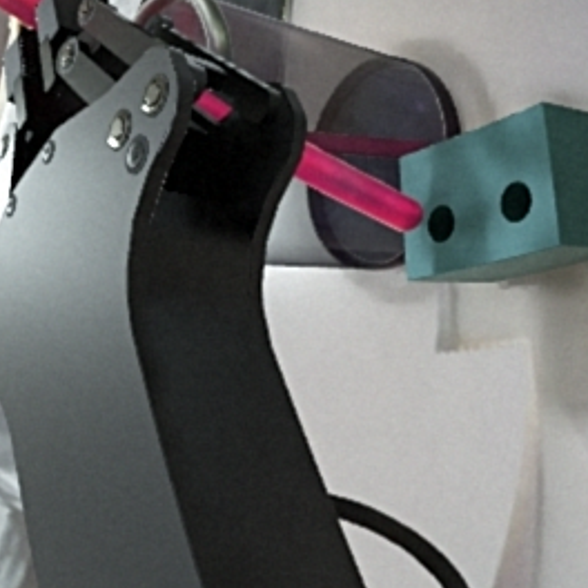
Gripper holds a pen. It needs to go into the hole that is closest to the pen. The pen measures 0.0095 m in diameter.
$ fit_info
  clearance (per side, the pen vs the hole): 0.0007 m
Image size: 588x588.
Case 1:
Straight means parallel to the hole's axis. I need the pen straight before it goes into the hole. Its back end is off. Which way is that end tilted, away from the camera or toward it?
Away from the camera.
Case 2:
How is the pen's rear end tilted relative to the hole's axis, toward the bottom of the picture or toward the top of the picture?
up
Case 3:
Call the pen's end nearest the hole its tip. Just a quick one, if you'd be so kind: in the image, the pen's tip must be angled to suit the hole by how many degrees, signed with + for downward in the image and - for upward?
-18°
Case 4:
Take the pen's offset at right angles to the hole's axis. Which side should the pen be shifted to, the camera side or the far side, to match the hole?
The camera side, 3.0 mm.
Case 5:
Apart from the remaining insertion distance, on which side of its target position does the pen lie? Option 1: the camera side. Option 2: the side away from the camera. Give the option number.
2
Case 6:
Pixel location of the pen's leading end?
(414, 218)
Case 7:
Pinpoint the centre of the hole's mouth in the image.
(440, 223)
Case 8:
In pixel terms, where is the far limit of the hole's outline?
(427, 222)
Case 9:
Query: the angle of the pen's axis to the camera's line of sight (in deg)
57°
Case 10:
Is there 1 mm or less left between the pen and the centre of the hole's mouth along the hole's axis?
no
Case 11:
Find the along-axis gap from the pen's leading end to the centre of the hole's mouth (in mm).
7.4 mm
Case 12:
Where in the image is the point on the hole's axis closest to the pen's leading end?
(421, 222)
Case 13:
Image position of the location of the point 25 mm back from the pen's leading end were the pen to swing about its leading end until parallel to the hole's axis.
(344, 211)
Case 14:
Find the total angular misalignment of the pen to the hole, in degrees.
19°
